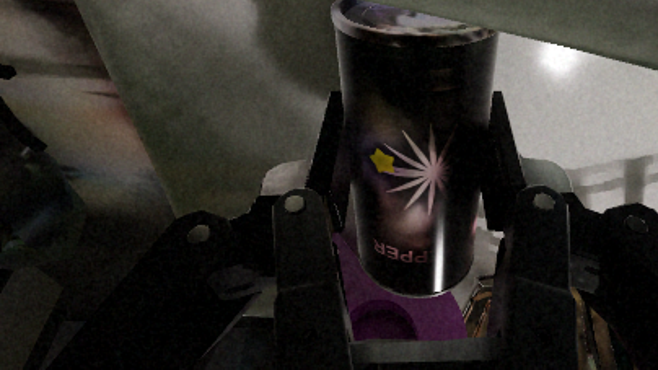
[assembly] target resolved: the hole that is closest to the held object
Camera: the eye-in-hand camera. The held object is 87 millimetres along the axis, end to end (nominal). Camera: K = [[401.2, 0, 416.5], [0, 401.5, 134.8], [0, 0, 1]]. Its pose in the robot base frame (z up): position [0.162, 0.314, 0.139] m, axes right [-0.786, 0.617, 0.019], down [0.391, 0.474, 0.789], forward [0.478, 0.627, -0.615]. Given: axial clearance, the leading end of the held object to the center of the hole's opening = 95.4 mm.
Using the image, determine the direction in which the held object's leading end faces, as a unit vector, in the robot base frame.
[0.59, 0.74, 0.31]
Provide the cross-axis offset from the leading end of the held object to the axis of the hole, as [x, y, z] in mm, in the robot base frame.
[16.1, -12.6, 13.4]
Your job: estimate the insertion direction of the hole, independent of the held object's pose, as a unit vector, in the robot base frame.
[0.62, 0.79, 0.00]
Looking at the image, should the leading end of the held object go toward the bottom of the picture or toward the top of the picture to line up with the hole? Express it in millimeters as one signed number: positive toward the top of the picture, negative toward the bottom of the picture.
-14
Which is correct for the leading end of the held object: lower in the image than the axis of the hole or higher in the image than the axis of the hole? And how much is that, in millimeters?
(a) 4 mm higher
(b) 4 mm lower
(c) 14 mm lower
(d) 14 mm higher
d
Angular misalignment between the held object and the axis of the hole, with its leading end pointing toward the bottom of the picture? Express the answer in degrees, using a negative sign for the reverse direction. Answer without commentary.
18
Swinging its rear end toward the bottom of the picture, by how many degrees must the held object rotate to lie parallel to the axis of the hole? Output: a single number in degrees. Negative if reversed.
18
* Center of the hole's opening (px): (378, 342)
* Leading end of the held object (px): (415, 246)
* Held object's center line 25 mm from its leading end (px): (415, 195)
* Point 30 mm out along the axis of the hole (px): (373, 328)
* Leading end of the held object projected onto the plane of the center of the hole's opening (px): (416, 314)
